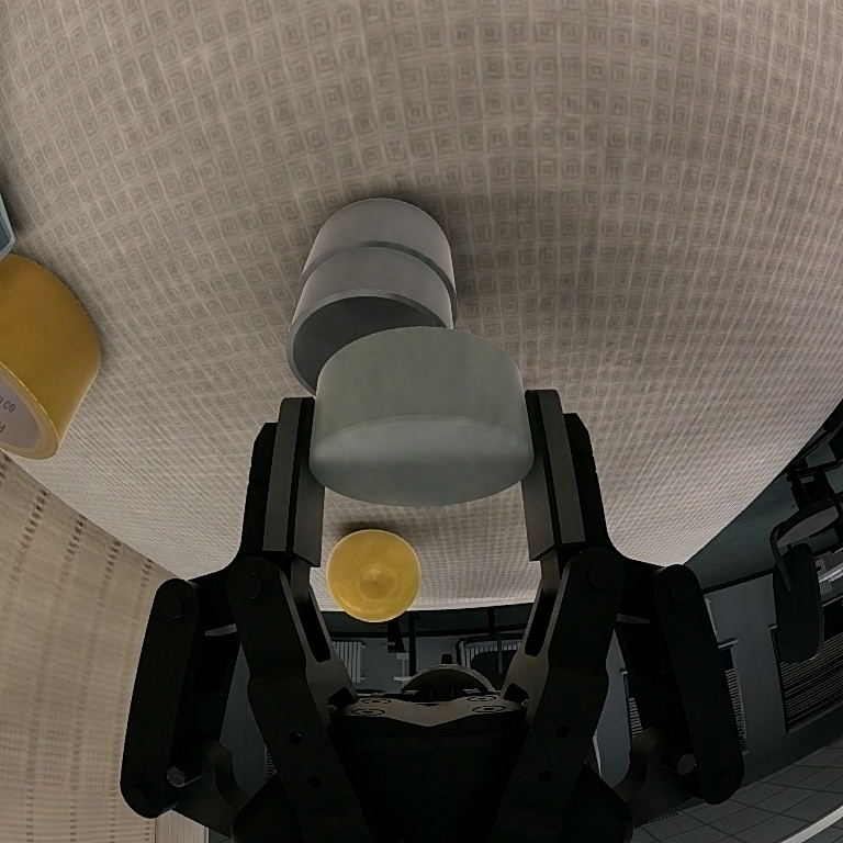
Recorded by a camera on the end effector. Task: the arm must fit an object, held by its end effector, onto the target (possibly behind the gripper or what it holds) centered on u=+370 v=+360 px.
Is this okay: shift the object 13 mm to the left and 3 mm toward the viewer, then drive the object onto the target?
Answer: Not yet. Tilt the object's rear end 9° toward the viewer, pivoting on its leading end. Then make that move, and push it straight on.
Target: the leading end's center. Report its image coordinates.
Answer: (419, 393)
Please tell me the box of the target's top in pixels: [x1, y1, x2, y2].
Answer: [285, 290, 454, 413]
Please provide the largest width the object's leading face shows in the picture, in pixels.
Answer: 203
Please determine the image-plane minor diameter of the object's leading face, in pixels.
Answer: 113
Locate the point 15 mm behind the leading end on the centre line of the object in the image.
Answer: (421, 447)
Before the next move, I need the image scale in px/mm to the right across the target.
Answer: 3.8
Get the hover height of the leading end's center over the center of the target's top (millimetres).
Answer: 9
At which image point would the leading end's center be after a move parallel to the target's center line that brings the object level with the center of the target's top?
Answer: (419, 369)
